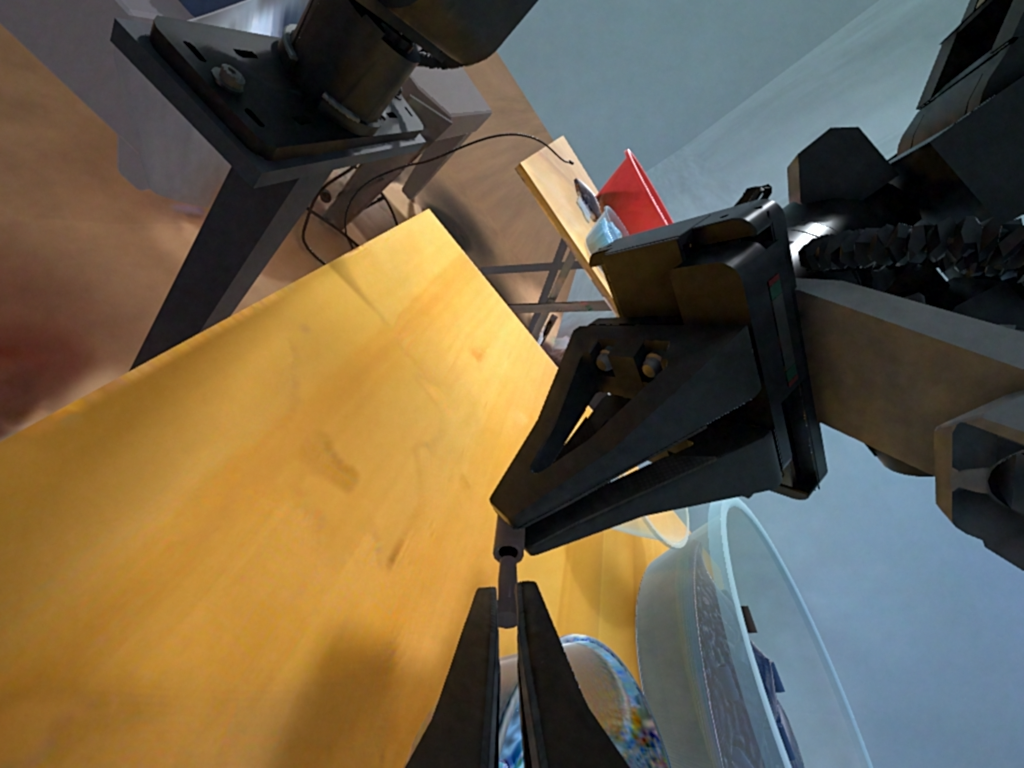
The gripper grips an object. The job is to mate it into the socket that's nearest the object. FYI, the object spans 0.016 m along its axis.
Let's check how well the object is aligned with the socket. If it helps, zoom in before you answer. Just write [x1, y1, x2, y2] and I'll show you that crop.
[460, 520, 570, 630]
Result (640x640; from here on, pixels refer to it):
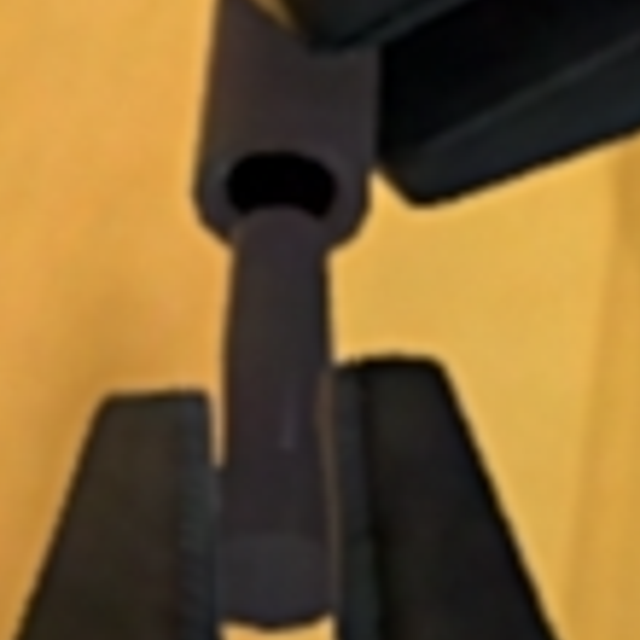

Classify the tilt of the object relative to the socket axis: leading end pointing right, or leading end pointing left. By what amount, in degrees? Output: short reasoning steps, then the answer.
Leading end at (279, 241)
10 mm back along its center line: (275, 443)
If it were straight, that would be at (259, 437)
The difference has a component of 16.4 px right
At about 23.52 px/mm, that's 16.4 / 23.52 = 0.7 mm
Its back end leans asin(0.7 / 10) = 4° that way, so its leading end points left
=> 4° left

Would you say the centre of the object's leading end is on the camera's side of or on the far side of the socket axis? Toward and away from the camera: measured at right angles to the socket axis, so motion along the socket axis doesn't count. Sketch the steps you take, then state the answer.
Leading end at (279, 241), socket at (281, 199)
Gap along the axis ≈ 1.1 mm
Pushed straight in, it lands at (281, 222)
Its miss has a component of 23.6 px away from the camera
Scale that way ≈ 15.37 px/mm
Offset = 23.6 / 15.37 = 1.5 mm
=> Far side

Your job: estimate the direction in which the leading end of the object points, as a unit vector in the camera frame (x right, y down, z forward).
[0.01, -0.44, 0.90]

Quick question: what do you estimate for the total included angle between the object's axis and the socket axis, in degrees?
4
